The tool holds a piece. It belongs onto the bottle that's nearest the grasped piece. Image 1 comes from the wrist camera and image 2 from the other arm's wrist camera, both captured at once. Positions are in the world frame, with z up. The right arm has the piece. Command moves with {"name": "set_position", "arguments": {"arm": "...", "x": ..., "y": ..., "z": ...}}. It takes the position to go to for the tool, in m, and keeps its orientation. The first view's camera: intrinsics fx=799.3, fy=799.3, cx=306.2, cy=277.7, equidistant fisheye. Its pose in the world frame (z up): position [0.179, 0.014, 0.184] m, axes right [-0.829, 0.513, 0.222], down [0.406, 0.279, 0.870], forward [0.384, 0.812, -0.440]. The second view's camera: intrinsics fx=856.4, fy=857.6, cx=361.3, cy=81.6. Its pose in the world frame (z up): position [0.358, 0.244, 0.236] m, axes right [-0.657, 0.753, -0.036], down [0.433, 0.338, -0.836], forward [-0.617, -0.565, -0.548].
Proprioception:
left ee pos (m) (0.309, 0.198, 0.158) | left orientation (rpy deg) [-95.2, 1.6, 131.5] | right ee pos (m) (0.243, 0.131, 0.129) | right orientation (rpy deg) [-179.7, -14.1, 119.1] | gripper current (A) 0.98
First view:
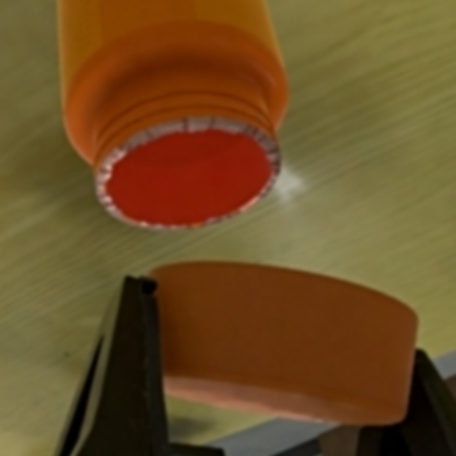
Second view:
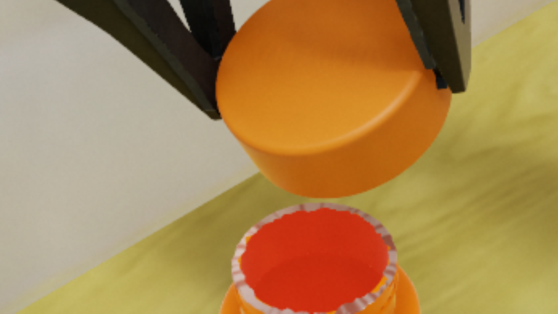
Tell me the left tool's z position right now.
0.158
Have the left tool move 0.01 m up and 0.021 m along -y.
{"name": "set_position", "arguments": {"arm": "left", "x": 0.309, "y": 0.177, "z": 0.168}}
